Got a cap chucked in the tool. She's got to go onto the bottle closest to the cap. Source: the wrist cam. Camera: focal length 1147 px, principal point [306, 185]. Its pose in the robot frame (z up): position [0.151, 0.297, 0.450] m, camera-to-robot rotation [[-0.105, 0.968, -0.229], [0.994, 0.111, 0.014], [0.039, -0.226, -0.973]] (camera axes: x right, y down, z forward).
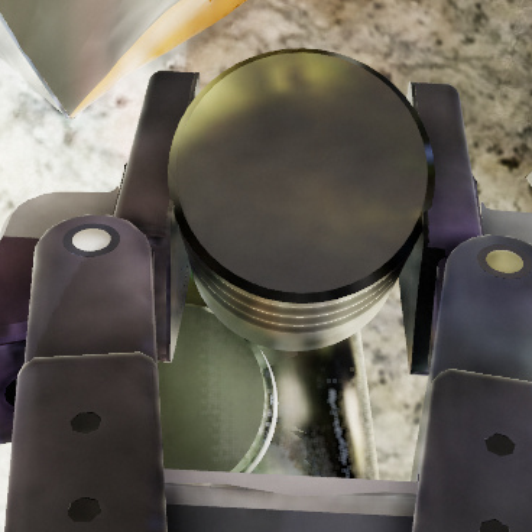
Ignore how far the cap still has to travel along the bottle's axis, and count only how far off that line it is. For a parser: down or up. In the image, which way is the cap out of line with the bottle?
up
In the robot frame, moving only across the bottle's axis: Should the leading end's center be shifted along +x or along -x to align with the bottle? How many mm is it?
+x, 23.3 mm
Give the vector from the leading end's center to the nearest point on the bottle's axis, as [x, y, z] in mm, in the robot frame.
[23.3, -15.6, 0.0]
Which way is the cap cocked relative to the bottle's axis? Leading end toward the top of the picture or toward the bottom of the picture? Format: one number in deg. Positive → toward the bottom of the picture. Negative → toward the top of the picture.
4
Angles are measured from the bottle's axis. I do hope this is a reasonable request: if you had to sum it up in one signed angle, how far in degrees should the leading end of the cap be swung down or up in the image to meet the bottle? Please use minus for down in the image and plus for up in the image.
+4°
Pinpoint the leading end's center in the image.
[295, 245]
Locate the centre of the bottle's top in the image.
[170, 397]
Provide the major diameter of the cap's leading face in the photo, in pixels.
212 px
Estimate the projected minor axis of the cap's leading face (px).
204 px
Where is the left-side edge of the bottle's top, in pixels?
[75, 397]
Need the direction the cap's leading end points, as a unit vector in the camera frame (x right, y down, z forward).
[-0.03, 0.29, 0.96]
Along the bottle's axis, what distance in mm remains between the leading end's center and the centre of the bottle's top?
Hard to tell from nearly end-on: probably 0 to 11 mm. A look from the side would settle it.
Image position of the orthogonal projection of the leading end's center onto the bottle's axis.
[167, 395]
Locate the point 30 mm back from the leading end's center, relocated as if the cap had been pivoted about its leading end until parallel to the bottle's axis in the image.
[302, 202]
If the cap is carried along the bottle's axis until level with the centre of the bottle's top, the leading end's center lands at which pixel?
[293, 253]
